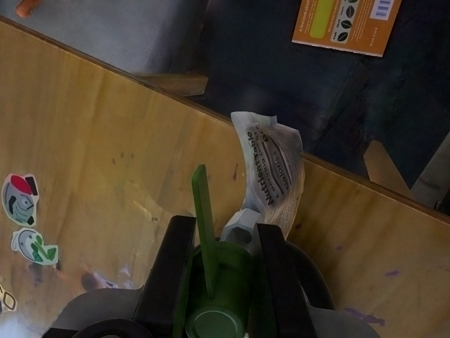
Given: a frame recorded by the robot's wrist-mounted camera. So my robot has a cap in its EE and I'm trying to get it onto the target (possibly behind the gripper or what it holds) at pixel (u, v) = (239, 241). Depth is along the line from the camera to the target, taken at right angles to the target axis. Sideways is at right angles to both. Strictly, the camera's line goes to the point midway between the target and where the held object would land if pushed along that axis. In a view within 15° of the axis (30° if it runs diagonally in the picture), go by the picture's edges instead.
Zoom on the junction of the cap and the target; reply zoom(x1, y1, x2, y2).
zoom(130, 148, 320, 338)
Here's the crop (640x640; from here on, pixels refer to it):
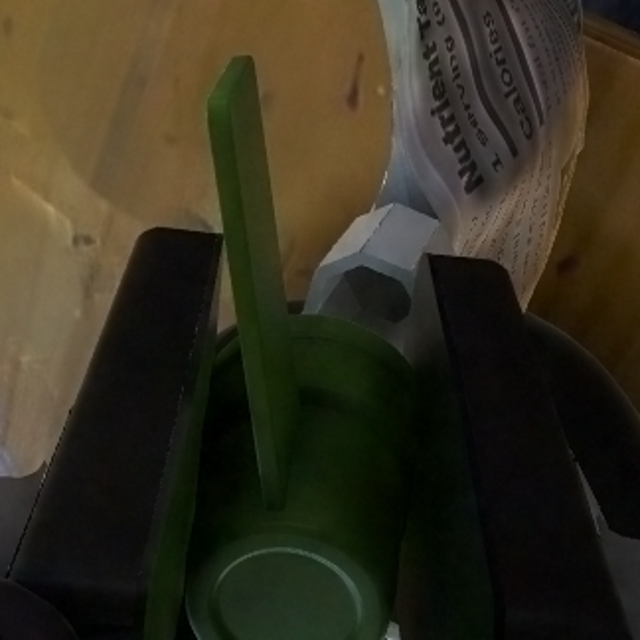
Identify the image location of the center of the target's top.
(367, 316)
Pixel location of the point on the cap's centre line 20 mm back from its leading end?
(282, 611)
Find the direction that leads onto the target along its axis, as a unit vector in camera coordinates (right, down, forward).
[0.32, -0.23, 0.92]
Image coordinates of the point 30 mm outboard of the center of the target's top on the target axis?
(238, 532)
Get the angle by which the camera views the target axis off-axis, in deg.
32°
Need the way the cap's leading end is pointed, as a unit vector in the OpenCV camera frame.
[0.09, -0.29, 0.95]
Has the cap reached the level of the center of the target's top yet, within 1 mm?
No
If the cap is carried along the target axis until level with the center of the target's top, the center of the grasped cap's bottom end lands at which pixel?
(358, 335)
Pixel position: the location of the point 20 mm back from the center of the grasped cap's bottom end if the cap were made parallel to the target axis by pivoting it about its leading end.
(209, 587)
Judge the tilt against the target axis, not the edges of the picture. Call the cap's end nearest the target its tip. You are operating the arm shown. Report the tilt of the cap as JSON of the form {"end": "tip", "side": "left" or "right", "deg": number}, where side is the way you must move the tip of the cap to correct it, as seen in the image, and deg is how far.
{"end": "tip", "side": "right", "deg": 13}
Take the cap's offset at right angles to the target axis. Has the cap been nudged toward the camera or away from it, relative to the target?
Away from it
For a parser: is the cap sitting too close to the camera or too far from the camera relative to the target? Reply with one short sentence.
It is too far from the camera.
